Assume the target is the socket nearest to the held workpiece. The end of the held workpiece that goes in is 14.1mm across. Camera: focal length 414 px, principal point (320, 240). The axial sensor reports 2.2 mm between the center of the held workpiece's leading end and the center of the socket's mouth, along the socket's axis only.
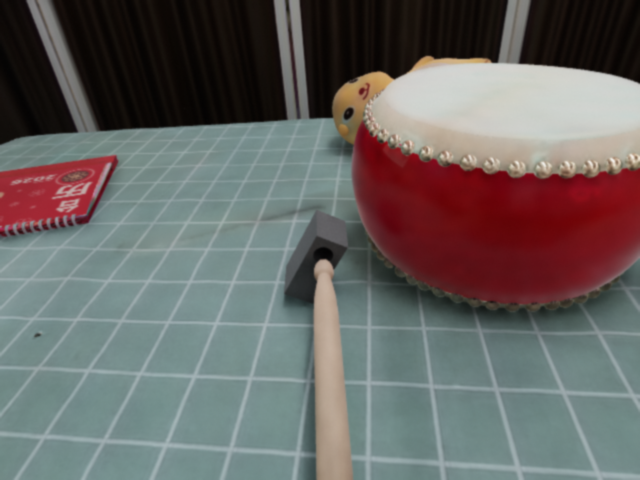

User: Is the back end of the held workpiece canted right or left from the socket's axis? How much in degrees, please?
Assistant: right, 1°

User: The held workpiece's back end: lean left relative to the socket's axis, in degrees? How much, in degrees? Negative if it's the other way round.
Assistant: -1

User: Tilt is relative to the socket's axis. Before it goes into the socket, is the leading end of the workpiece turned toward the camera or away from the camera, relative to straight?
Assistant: away

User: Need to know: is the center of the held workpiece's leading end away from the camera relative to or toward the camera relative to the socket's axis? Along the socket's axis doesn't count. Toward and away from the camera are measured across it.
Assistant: away
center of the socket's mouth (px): (323, 255)
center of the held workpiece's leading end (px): (323, 262)
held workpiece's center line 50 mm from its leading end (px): (325, 309)
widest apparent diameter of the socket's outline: 20 px
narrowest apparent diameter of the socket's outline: 16 px
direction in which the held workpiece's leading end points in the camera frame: [-0.03, -0.55, 0.83]
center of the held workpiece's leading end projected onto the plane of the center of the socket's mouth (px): (323, 260)
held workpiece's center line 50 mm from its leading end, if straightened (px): (324, 310)
